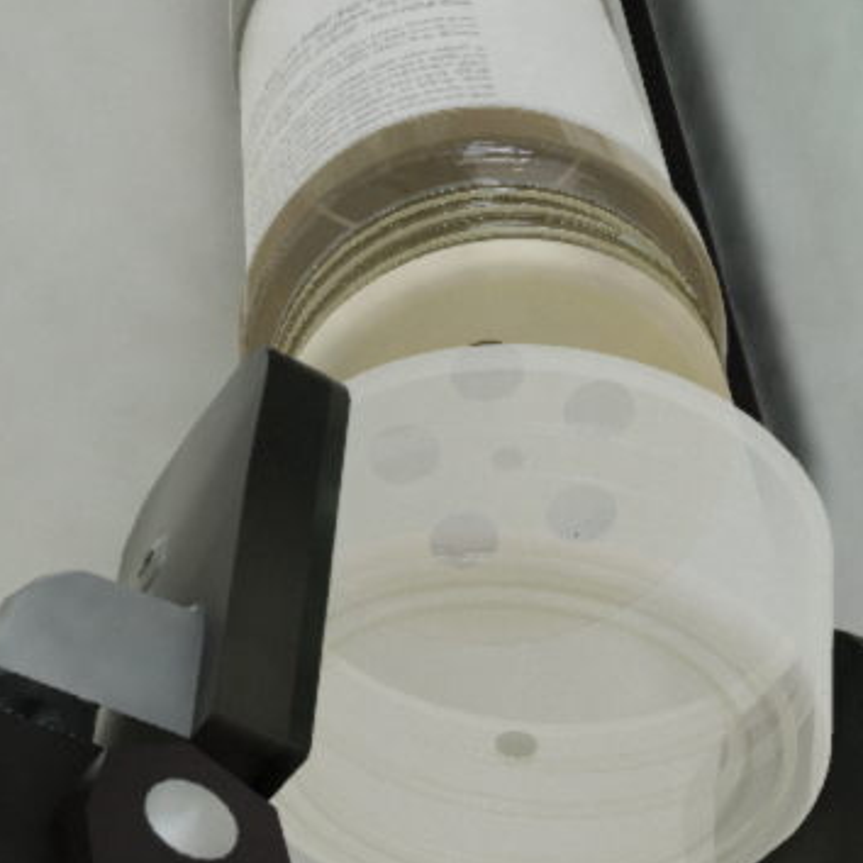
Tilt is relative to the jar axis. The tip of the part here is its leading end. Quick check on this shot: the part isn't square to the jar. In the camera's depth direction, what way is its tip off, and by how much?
Toward the camera, 14°
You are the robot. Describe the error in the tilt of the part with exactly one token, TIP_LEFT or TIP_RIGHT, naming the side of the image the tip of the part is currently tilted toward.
TIP_RIGHT
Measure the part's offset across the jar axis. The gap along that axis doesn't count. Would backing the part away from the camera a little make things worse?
No
